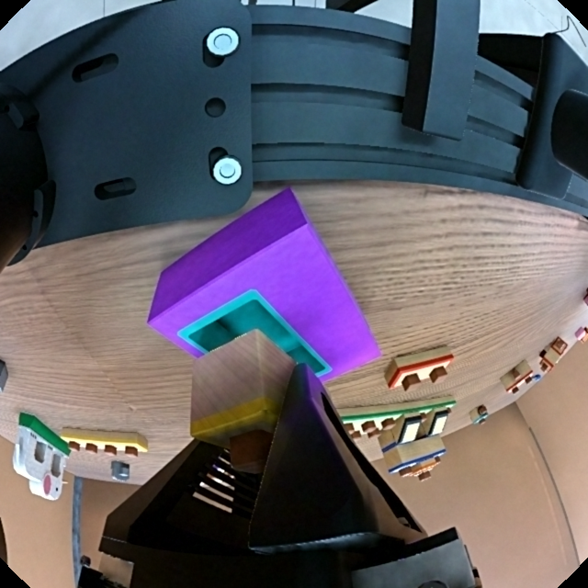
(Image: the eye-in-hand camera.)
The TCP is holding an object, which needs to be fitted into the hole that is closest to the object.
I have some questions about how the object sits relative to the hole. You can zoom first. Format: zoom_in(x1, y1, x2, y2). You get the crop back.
zoom_in(150, 240, 380, 470)
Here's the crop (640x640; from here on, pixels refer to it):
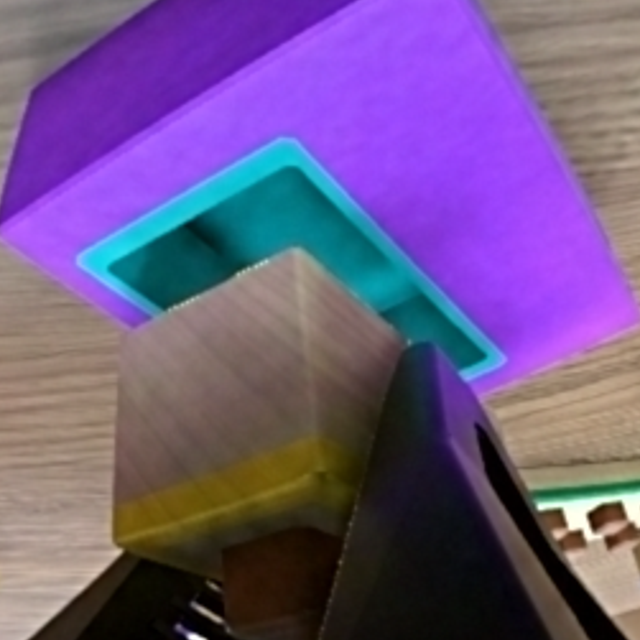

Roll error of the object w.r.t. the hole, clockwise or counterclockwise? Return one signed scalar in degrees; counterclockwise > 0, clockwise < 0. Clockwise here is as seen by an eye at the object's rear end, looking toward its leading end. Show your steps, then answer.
Across its leading end, its midline runs from (254, 415) to (418, 344)
Matched to the hole, that would run from (254, 415) to (419, 345)
So it's rolled about 1° counterclockwise
Answer: 1

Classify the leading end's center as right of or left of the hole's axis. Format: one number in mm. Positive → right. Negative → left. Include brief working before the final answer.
Leading end at (332, 382), hole at (319, 322)
Gap along the axis ≈ 13.5 mm
Pushed straight in, it lands at (322, 314)
Its miss has a component of 4.0 px right
Scale that way ≈ 5.87 px/mm
Offset = 4.0 / 5.87 = 0.7 mm
Answer: 0.7

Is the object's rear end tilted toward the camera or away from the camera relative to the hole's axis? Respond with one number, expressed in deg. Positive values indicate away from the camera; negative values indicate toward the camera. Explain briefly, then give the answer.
If it were straight, the object would be seen about 60° from end-on
It's seen about 59° from end-on
Its rear end leans 60 - 59 = 1° toward the camera, so its leading end points away from the camera
Answer: -1

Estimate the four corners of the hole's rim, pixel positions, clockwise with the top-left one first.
(102, 268), (293, 161), (490, 358), (338, 421)

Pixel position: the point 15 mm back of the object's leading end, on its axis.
(344, 467)

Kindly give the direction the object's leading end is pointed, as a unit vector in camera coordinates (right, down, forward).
[-0.17, -0.66, 0.73]

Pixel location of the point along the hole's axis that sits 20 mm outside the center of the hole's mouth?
(334, 425)

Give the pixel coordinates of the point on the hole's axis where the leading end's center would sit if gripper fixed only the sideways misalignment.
(329, 390)

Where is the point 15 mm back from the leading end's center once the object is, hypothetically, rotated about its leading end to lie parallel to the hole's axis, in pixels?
(345, 468)
